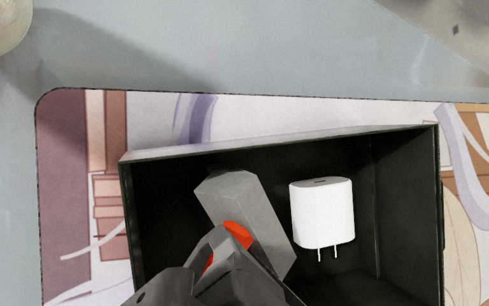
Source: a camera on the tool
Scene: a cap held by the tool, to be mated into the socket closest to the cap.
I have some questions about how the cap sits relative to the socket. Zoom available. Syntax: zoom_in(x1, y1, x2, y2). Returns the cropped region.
zoom_in(190, 180, 290, 280)
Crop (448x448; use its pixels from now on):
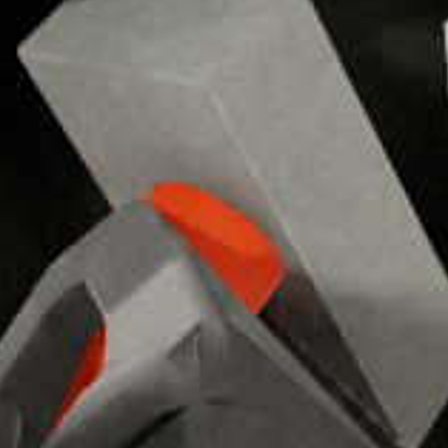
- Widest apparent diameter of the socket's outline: 161 px
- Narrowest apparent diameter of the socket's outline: 65 px
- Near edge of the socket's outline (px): [235, 212]
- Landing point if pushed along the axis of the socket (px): [218, 231]
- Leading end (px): [215, 236]
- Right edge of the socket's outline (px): [277, 292]
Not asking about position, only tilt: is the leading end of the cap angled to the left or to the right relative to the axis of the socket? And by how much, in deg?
Left, 4 degrees
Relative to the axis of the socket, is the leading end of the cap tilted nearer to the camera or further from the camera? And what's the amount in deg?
0 degrees
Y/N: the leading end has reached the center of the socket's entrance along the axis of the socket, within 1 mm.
Yes
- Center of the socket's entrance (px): [214, 239]
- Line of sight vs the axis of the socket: 67 degrees
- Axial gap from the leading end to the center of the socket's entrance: 0.7 mm
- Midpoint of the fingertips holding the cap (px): [162, 289]
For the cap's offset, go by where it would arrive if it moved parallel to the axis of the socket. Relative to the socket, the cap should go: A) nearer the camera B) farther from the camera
B
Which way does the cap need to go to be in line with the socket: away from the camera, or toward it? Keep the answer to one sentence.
It needs to go away from the camera.
